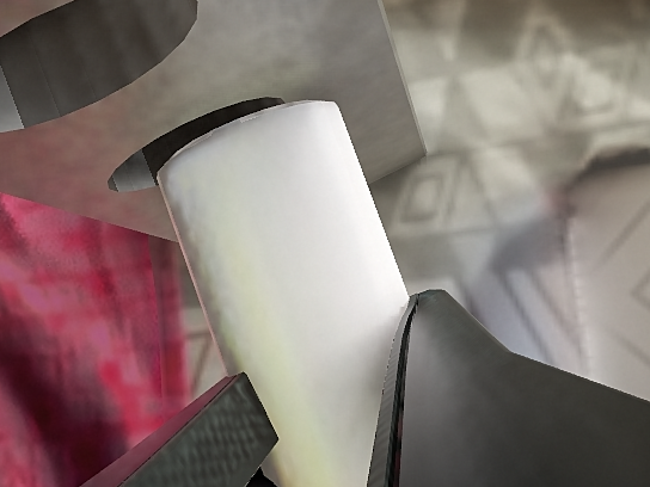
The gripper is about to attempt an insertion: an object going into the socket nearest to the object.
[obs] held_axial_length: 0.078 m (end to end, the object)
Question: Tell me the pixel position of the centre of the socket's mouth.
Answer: x=196, y=146
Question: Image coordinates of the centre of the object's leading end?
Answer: x=243, y=134
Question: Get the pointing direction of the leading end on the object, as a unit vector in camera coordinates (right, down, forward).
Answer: [-0.34, -0.94, 0.07]
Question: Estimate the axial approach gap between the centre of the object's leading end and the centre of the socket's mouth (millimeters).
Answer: 2 mm
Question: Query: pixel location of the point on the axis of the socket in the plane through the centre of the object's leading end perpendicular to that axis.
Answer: x=203, y=162
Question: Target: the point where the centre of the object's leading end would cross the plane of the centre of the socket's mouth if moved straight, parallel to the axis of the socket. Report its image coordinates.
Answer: x=235, y=117
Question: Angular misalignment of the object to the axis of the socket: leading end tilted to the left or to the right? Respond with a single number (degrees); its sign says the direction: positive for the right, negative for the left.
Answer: 3.3
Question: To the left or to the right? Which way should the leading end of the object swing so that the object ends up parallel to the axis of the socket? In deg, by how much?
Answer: left, 3.3 deg
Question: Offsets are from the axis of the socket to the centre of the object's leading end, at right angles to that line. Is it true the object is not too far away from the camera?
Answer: Yes
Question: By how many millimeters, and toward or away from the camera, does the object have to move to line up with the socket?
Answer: 4 mm away from the camera.
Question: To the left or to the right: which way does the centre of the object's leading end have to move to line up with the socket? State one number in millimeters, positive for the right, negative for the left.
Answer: -6
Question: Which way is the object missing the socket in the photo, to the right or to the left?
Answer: It's missing it to the right.
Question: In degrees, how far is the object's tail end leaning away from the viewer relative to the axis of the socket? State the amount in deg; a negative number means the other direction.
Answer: 4.9
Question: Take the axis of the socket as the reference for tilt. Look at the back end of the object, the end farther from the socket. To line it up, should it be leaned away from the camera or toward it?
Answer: Toward it
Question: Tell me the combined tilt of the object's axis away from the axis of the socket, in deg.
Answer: 5.9 deg
